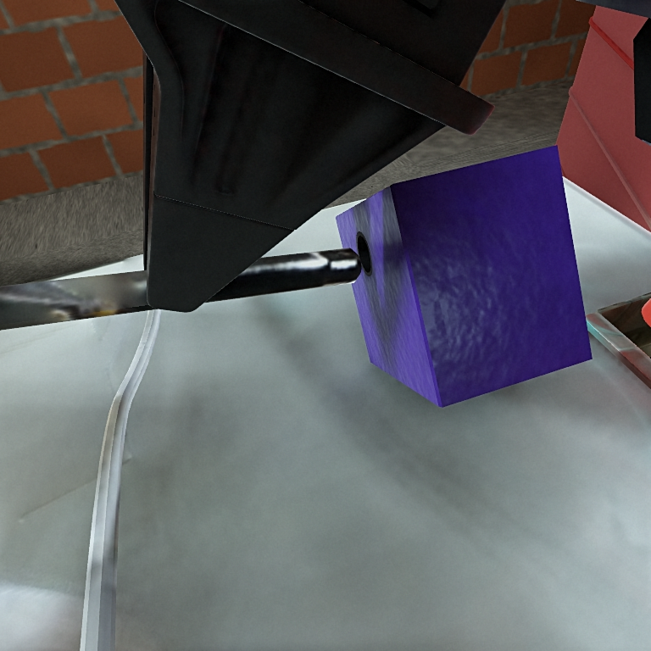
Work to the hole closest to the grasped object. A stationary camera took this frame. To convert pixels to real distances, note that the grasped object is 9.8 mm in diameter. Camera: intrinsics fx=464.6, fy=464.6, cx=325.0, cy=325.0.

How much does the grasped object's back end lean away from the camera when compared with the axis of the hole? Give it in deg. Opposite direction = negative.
-7

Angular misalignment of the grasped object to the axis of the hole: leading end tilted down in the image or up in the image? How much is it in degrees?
7° down

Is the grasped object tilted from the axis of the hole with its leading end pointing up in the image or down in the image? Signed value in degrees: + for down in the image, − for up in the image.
7
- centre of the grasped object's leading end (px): (357, 264)
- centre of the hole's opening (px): (363, 254)
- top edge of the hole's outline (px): (359, 235)
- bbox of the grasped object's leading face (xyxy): [351, 249, 363, 280]
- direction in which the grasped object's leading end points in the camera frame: [0.94, -0.15, 0.29]
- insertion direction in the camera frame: [0.95, -0.27, 0.16]
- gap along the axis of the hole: 3.0 mm
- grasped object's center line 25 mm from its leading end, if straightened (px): (271, 287)
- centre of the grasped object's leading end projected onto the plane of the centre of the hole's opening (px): (367, 262)
